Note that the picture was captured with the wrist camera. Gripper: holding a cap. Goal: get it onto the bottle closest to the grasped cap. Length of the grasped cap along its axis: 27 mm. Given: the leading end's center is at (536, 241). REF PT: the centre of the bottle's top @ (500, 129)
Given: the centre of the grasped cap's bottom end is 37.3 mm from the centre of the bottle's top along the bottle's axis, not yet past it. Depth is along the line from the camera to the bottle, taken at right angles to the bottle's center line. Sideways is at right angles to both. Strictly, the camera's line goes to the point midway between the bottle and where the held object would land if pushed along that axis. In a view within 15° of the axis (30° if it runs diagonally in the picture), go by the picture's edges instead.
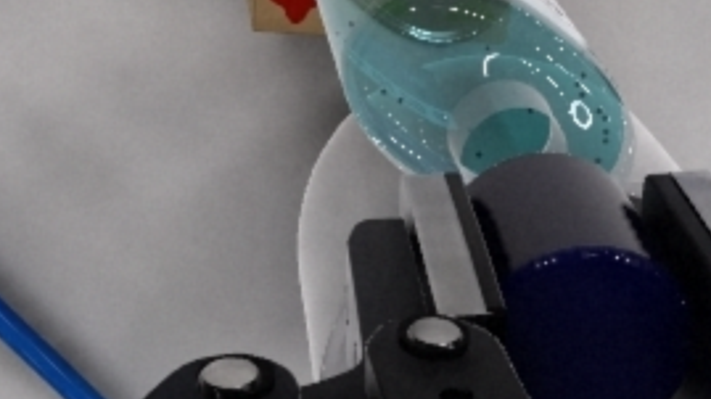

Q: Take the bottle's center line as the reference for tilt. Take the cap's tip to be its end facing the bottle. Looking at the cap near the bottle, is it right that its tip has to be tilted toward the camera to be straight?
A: Yes

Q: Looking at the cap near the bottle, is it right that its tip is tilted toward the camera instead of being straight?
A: No

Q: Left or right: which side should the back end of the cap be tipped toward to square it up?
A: Right

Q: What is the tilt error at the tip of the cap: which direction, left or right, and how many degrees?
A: Right, 2°

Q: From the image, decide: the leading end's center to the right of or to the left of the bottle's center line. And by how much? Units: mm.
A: 2.5 mm left

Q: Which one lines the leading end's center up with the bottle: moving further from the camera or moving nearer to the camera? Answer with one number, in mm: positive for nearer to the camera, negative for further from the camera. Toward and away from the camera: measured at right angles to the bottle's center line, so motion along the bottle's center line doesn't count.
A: -3.6

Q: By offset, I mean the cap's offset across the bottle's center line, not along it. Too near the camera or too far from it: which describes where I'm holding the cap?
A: Too near the camera.

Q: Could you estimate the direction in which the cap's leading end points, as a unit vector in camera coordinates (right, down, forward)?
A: [-0.02, -0.49, 0.87]

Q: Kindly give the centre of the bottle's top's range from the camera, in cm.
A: 21.0 cm

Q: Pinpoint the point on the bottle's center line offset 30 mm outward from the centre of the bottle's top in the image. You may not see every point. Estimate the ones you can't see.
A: (551, 226)

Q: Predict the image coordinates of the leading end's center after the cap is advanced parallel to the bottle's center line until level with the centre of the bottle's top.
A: (474, 118)

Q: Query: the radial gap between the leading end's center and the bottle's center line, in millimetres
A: 4.4
